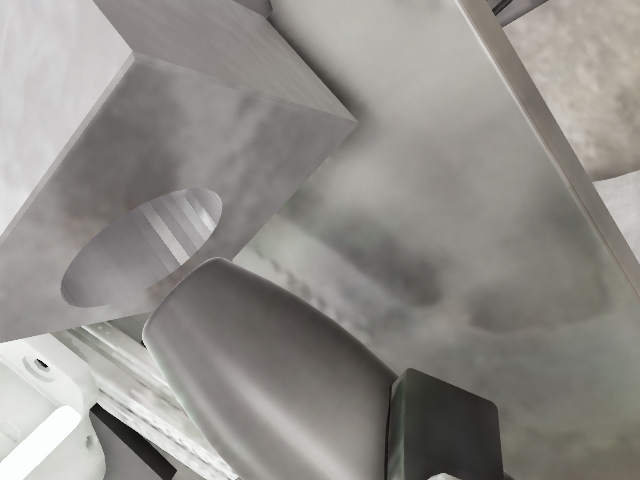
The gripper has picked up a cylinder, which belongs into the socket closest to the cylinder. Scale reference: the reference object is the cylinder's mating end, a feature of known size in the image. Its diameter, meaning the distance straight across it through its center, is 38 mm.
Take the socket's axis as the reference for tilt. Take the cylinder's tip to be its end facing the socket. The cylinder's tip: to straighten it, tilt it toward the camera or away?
Away, by 8°.

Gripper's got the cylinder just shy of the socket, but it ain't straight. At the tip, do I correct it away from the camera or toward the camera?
Away

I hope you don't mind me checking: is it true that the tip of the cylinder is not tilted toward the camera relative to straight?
No

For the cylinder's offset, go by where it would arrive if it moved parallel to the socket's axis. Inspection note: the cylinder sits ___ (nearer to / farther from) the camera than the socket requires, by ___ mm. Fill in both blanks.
Nearer to, 2.3 mm

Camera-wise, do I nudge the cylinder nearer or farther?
farther

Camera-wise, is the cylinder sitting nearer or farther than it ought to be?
nearer

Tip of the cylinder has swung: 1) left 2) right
1

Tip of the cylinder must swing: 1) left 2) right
2

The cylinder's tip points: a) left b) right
a
